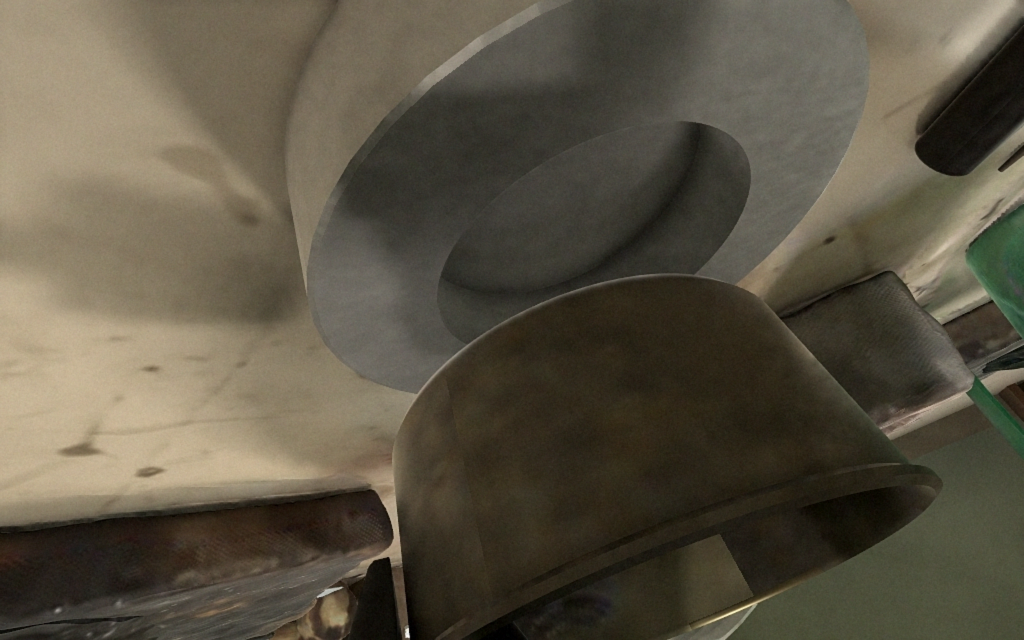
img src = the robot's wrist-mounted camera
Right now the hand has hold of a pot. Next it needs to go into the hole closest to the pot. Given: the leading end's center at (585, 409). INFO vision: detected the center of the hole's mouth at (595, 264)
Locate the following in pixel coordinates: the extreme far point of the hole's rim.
(618, 325)
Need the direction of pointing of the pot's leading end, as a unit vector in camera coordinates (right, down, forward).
[-0.27, -0.72, 0.64]
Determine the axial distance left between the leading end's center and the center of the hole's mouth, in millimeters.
34.9
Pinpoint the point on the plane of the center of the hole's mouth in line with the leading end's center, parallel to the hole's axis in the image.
(526, 280)
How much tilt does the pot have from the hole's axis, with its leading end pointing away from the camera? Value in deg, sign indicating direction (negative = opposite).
11
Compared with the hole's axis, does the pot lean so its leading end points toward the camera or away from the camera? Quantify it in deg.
11° away
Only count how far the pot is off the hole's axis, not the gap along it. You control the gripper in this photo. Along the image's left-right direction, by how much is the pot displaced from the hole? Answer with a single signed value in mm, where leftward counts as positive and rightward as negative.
+16.9 mm
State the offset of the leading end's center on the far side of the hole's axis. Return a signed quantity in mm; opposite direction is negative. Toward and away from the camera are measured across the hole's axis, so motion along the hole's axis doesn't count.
-8.0
